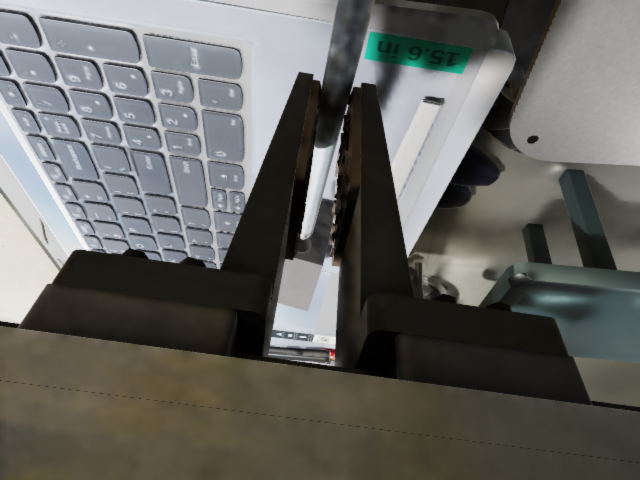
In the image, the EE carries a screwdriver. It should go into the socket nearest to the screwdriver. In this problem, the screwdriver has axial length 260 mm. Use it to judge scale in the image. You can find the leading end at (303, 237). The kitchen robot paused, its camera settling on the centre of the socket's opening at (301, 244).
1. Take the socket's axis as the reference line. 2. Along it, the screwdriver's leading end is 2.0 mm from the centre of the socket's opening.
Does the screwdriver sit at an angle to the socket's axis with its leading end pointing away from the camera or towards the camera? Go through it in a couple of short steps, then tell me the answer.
Leading end at (303, 237)
50 mm back along its center line: (314, 185)
If it were straight, that would be at (319, 166)
The difference has a component of 17.9 px towards the camera
At about 1.96 px/mm, that's 17.9 / 1.96 = 9.1 mm
Its back end leans asin(9.1 / 50) = 10° that way, so its leading end points away from the camera
Final answer: Away
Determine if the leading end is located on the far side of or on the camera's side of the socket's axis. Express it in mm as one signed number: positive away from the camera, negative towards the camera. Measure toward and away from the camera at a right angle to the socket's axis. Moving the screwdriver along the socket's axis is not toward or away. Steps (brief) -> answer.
Leading end at (303, 237), socket at (301, 244)
Gap along the axis ≈ 2.0 mm
Pushed straight in, it lands at (302, 239)
Its miss has a component of 4.4 px away from the camera
Scale that way ≈ 1.73 px/mm
Offset = 4.4 / 1.73 = 2.5 mm
Final answer: +2.5
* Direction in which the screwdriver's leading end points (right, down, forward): [-0.12, 0.39, 0.91]
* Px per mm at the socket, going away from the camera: 1.7
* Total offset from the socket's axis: 2.6 mm
